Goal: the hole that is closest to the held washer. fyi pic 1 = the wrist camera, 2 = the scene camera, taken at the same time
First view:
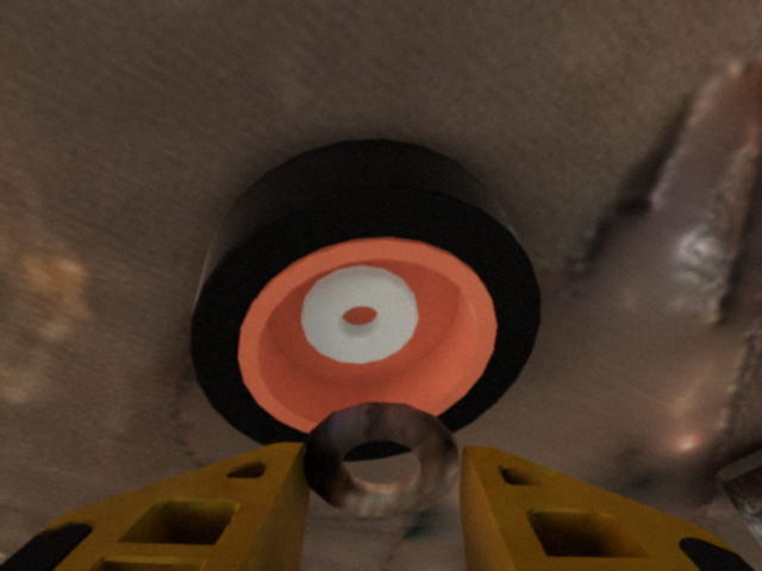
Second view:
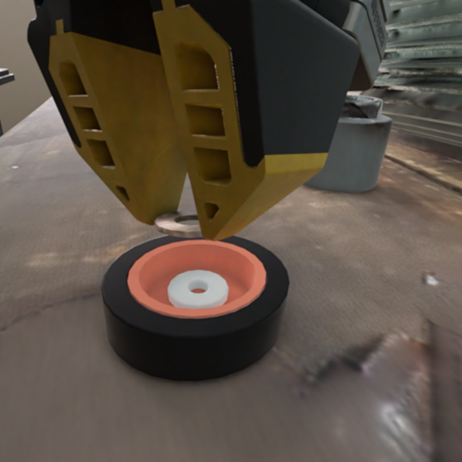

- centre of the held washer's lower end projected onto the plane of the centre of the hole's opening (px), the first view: [369, 366]
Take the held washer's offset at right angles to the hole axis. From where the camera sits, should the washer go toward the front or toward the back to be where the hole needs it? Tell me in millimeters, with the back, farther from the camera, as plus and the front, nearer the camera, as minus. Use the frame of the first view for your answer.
-3.5 mm
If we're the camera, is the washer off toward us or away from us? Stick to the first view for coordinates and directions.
away from us
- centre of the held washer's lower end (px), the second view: [193, 225]
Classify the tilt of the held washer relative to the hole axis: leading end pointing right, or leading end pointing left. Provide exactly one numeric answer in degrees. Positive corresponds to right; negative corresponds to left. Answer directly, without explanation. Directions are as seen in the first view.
+7
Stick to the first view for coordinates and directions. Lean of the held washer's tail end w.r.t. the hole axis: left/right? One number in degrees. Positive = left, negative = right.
+7
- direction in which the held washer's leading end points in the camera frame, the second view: [-0.02, 0.95, 0.31]
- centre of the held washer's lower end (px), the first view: [381, 458]
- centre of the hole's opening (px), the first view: [368, 354]
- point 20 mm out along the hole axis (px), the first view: [379, 438]
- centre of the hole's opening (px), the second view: [198, 271]
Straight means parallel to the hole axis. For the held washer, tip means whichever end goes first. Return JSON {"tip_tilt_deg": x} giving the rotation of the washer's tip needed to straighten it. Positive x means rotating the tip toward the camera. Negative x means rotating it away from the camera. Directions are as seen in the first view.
{"tip_tilt_deg": 7}
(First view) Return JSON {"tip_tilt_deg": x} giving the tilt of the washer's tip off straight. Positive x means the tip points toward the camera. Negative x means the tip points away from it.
{"tip_tilt_deg": -7}
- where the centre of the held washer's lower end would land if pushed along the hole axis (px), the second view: [192, 275]
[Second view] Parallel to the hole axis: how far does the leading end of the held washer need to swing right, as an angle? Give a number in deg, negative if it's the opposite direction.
-2
